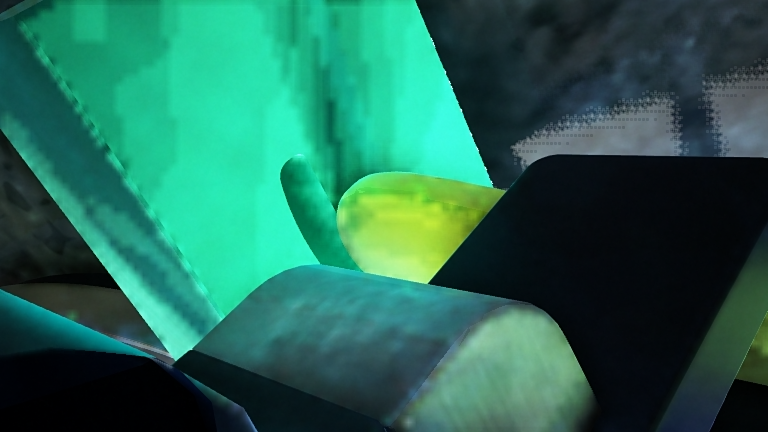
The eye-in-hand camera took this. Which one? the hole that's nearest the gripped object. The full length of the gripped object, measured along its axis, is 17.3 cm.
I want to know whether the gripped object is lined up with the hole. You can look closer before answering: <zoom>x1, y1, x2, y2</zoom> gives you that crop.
<zoom>180, 80, 460, 360</zoom>
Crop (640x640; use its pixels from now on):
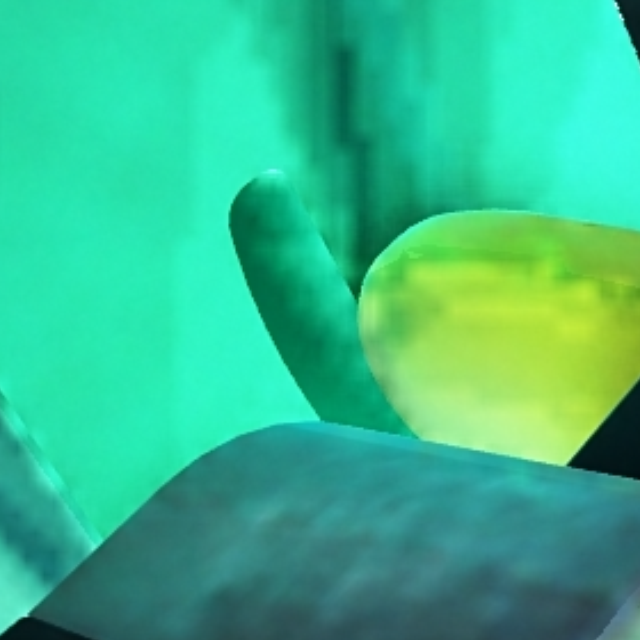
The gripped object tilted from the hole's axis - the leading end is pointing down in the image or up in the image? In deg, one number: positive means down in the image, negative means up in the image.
1
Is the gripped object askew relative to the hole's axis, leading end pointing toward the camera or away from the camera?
away
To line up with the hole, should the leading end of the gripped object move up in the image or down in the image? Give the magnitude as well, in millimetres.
0 mm
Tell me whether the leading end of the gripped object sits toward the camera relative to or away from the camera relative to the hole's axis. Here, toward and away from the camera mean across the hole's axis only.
away
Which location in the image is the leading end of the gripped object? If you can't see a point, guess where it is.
[400, 363]
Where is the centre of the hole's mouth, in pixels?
[329, 348]
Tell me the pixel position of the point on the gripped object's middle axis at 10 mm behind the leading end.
[503, 380]
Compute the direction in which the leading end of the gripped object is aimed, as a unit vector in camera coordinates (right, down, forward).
[-0.62, -0.07, 0.78]
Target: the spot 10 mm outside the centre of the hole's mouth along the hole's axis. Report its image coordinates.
[435, 367]
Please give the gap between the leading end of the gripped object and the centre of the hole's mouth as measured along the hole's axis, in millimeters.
1
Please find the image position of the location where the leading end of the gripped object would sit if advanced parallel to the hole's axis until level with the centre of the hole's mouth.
[390, 362]
